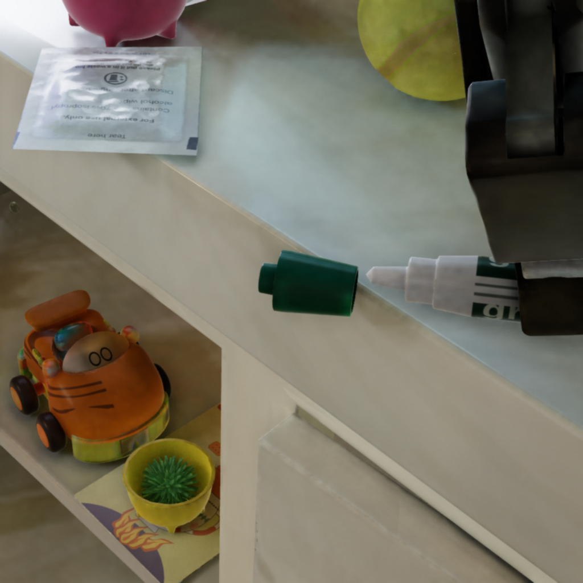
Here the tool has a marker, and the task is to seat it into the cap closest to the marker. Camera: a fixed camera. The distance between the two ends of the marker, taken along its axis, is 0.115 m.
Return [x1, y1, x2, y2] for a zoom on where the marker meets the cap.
[320, 200, 460, 340]
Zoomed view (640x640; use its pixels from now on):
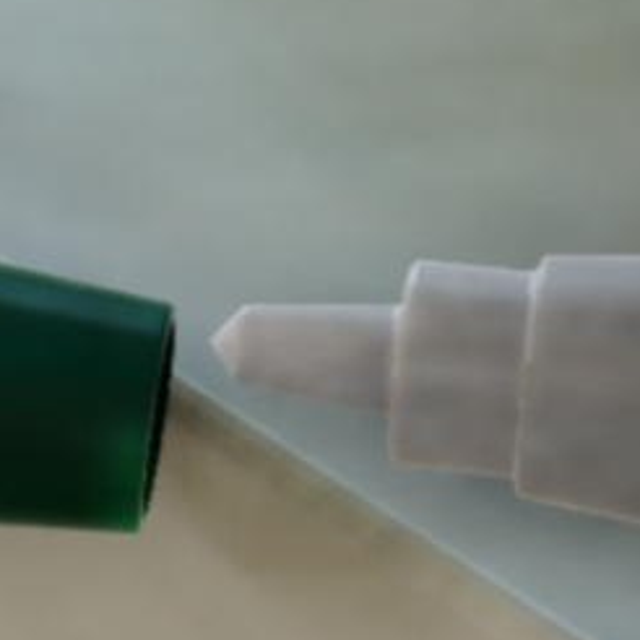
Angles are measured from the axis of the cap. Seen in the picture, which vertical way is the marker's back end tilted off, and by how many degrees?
Up, 2°
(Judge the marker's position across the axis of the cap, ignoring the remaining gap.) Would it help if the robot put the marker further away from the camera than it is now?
Yes
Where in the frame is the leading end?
[209, 340]
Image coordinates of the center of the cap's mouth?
[158, 419]
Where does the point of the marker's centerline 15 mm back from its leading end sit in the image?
[447, 367]
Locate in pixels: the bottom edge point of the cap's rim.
[142, 520]
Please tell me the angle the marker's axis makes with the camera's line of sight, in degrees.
85
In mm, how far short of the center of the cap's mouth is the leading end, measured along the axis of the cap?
3 mm
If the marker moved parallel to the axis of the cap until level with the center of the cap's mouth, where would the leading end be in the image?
[163, 333]
